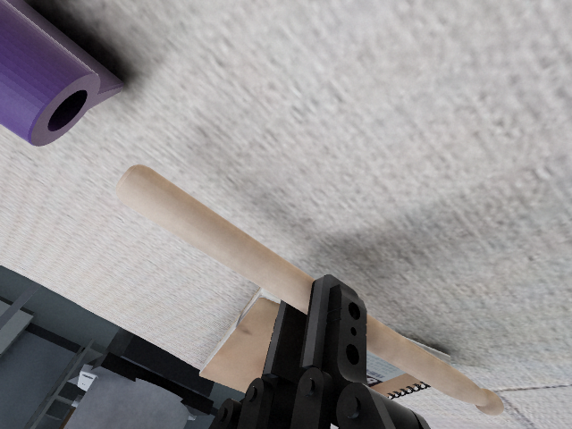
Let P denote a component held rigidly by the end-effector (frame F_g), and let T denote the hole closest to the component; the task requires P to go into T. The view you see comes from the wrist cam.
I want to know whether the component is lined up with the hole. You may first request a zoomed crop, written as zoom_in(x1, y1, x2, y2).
zoom_in(0, 30, 330, 360)
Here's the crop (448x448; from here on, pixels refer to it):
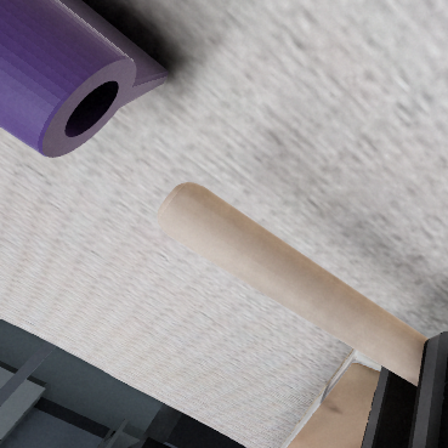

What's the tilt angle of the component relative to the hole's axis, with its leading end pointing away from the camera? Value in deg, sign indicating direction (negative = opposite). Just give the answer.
0
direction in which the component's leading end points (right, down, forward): [-0.76, -0.55, -0.35]
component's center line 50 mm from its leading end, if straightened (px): (325, 309)
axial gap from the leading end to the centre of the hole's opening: 23.8 mm
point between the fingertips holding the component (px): (432, 376)
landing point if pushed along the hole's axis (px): (72, 131)

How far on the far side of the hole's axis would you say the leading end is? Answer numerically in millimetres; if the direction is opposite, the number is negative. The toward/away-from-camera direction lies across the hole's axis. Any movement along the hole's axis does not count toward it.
0.4
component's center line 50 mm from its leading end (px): (331, 300)
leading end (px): (167, 198)

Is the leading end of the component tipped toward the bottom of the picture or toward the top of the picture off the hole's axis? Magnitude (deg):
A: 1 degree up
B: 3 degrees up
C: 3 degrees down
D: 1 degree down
C

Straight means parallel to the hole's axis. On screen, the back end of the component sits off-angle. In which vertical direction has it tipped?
Up
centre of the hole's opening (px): (92, 109)
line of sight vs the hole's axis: 73 degrees
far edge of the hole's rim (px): (101, 117)
